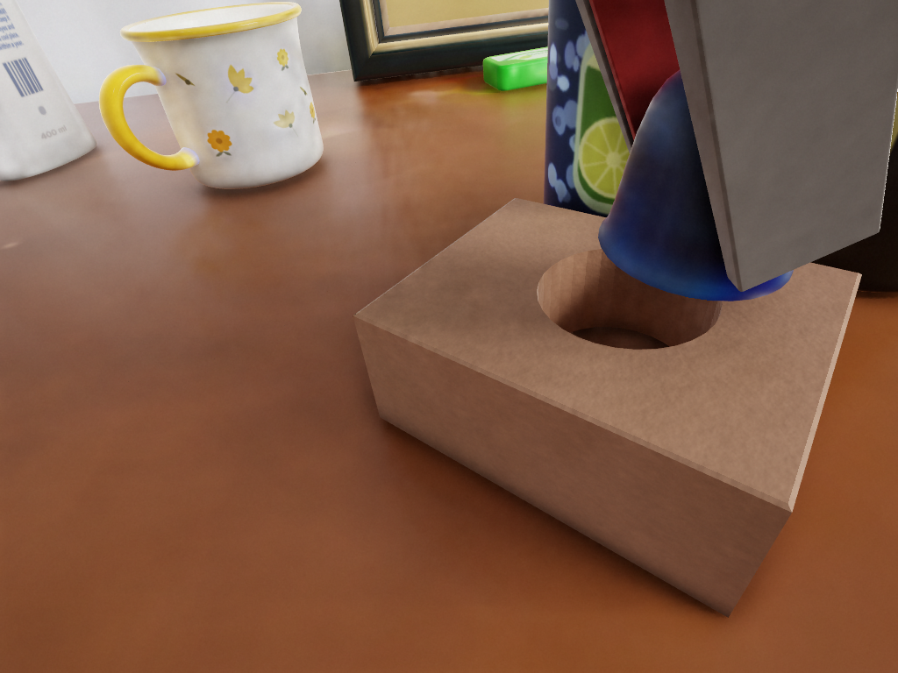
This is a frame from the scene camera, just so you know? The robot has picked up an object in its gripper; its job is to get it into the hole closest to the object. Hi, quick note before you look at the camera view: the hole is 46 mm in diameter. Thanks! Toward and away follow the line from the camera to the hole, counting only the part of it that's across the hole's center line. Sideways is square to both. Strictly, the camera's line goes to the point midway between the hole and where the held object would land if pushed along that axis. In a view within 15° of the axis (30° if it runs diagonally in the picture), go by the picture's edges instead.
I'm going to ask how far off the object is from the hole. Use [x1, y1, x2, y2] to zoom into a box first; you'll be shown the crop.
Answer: [368, 0, 898, 530]
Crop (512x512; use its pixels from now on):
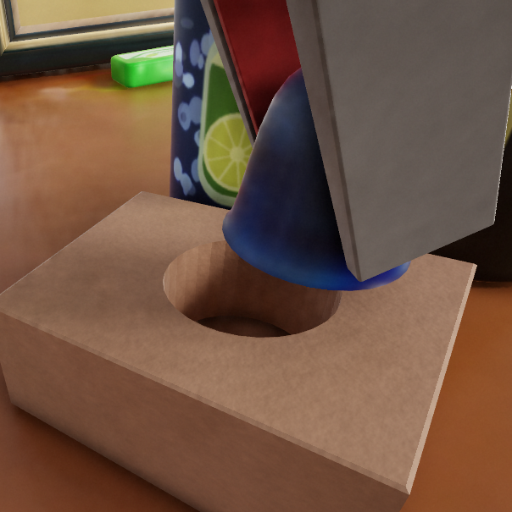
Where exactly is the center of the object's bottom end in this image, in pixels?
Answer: (312, 235)
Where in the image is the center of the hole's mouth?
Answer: (248, 282)
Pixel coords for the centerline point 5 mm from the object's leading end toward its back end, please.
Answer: (319, 217)
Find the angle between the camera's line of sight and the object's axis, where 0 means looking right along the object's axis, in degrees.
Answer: 61°
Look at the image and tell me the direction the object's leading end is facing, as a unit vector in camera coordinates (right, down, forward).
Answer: [0.01, 0.74, 0.68]
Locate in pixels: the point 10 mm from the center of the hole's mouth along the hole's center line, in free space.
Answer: (253, 250)
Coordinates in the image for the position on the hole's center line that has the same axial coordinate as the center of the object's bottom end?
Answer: (257, 224)
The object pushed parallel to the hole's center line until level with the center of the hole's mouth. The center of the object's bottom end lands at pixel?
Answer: (298, 295)
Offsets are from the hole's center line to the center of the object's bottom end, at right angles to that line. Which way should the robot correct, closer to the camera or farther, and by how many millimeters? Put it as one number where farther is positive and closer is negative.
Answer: +3.0 mm
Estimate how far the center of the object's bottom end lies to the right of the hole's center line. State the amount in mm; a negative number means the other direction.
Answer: 12.8
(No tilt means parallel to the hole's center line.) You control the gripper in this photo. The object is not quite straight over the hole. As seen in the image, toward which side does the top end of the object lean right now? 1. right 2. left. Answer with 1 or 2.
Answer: 1
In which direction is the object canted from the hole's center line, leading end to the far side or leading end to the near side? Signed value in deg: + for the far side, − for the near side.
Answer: 1
